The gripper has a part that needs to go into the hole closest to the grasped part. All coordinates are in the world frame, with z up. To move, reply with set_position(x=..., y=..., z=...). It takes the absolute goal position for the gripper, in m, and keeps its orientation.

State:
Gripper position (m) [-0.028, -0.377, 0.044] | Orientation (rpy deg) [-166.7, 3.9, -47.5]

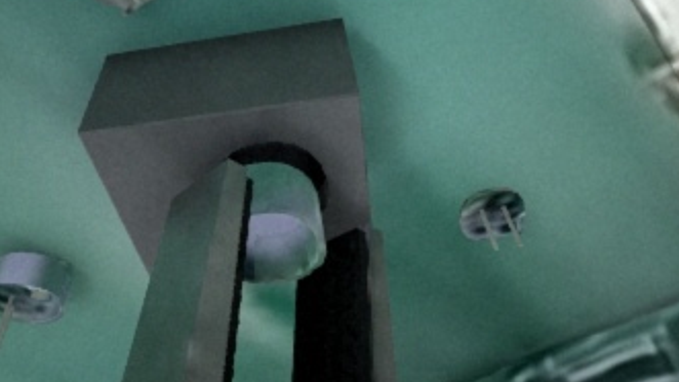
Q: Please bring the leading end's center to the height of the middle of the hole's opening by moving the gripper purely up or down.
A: set_position(x=-0.028, y=-0.377, z=0.040)
